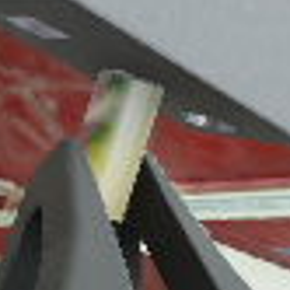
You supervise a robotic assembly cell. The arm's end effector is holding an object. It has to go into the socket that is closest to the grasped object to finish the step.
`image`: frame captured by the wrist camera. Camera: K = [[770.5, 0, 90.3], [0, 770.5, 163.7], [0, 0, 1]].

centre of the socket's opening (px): (132, 80)
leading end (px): (130, 83)
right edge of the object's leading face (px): (161, 93)
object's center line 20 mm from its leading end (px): (100, 178)
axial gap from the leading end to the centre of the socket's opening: 2.2 mm
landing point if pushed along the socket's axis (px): (133, 73)

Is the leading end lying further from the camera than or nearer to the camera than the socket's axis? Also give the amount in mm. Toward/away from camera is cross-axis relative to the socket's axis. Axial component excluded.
Unclear from this view: probably between 16.0 mm nearer and 1.0 mm nearer. I'd look again from closer, or from another side.
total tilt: 1.1 degrees
